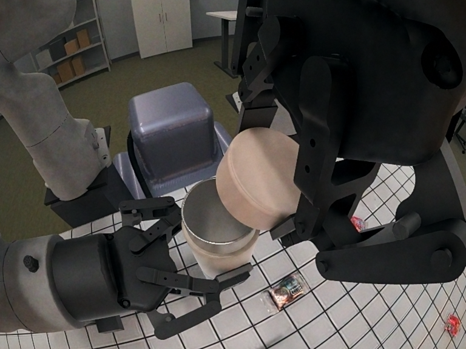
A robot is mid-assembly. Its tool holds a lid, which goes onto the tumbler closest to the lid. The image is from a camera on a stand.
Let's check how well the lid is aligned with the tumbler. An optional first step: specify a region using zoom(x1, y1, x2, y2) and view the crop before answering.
zoom(140, 80, 380, 320)
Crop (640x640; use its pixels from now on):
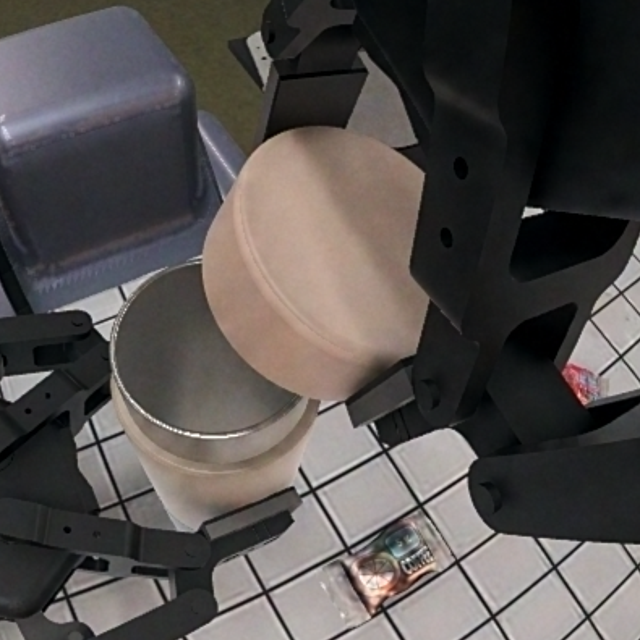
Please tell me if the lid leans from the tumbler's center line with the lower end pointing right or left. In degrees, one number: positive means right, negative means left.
-20
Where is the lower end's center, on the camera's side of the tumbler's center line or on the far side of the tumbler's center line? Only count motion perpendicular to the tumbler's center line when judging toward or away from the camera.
far side
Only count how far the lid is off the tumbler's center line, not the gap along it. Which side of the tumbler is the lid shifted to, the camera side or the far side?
The far side, 12.4 mm.
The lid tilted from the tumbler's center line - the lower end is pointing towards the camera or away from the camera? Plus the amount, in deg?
6 degrees away
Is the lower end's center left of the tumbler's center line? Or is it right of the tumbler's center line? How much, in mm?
26.5 mm right
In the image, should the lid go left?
Yes
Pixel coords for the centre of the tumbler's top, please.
x=213, y=339
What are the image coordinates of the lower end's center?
x=320, y=282
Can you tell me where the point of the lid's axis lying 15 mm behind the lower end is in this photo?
x=348, y=254
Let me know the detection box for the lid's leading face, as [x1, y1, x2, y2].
[201, 182, 420, 402]
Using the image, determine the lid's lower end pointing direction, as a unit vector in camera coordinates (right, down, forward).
[-0.34, 0.49, 0.80]
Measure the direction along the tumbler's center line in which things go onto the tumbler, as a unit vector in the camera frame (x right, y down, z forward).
[-0.02, 0.63, 0.77]
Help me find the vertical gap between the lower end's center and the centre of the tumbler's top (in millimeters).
12.0
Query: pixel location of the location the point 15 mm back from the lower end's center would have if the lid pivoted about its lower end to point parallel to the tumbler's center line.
x=327, y=245
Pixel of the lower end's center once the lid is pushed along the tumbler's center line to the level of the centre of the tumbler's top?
x=315, y=308
